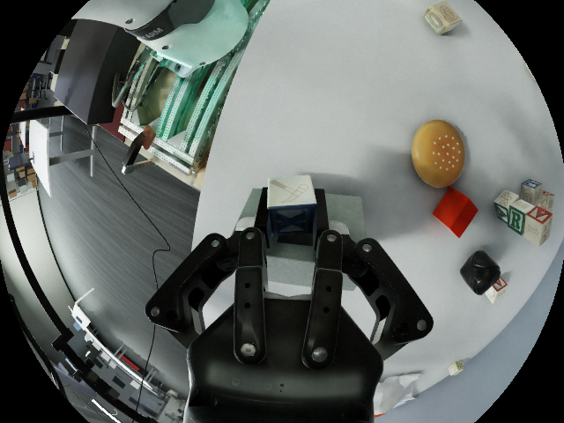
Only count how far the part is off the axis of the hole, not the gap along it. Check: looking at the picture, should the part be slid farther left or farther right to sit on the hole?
Farther right

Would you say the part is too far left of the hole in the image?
Yes

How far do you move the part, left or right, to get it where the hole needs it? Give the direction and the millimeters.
3.9 mm right

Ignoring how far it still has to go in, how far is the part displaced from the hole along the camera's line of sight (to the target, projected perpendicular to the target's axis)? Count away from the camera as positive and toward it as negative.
+5.3 mm

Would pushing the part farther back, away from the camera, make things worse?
Yes

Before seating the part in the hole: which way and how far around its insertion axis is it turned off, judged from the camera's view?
counterclockwise 13°

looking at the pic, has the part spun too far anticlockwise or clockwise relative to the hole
anticlockwise

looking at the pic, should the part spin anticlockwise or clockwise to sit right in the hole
clockwise

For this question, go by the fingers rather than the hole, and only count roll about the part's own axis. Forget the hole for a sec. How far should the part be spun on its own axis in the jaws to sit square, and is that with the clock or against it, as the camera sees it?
6 degrees with the clock

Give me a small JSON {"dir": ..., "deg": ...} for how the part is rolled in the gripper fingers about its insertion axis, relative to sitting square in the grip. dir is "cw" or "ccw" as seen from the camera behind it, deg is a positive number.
{"dir": "ccw", "deg": 6}
